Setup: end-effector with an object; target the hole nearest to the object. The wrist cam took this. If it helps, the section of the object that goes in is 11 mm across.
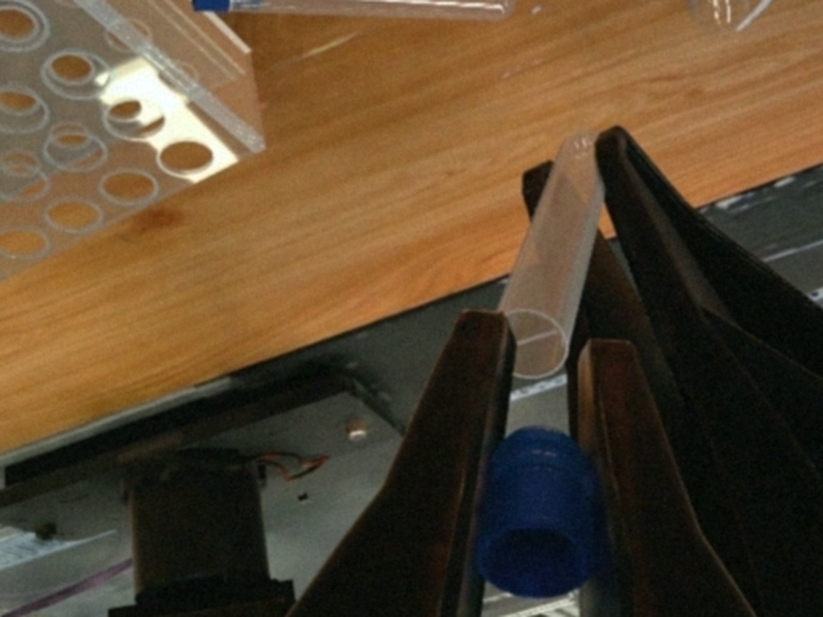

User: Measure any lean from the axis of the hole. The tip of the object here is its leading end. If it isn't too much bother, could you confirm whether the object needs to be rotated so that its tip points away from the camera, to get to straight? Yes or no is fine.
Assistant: Yes
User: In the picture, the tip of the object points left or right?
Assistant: left
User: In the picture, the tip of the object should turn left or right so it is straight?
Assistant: right
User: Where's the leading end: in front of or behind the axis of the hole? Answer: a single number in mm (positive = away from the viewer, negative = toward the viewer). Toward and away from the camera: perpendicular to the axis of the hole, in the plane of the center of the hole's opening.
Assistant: -3.1
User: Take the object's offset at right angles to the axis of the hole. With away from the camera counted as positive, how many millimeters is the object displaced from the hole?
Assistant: -3.1 mm
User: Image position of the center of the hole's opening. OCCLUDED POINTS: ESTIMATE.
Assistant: [526, 344]
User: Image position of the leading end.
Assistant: [539, 452]
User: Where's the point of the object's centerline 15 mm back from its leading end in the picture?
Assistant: [534, 550]
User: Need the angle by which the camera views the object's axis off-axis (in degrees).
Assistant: 45°
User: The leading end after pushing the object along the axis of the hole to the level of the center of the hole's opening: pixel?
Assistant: [568, 338]
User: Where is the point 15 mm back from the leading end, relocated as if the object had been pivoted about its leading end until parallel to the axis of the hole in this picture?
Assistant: [517, 540]
